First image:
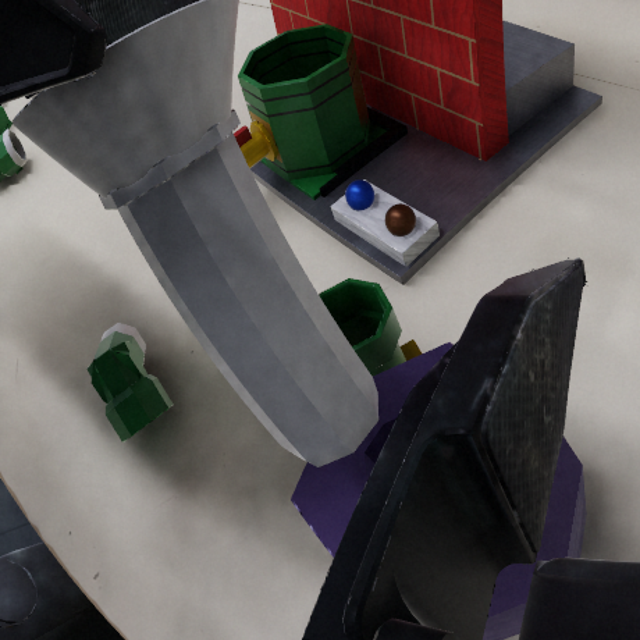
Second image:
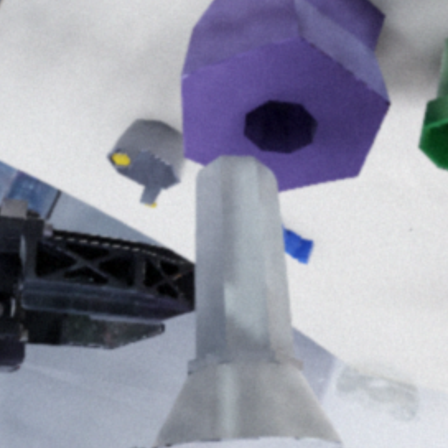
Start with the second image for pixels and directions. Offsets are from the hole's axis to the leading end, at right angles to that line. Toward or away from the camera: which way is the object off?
Toward the camera

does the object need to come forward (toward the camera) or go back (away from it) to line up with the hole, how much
back, 3 mm

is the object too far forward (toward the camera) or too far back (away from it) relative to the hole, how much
too far forward, 3 mm

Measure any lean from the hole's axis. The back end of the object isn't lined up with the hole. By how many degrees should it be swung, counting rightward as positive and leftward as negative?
-4.9°

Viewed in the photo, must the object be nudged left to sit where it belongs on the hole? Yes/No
No

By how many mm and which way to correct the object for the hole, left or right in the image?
14 mm right
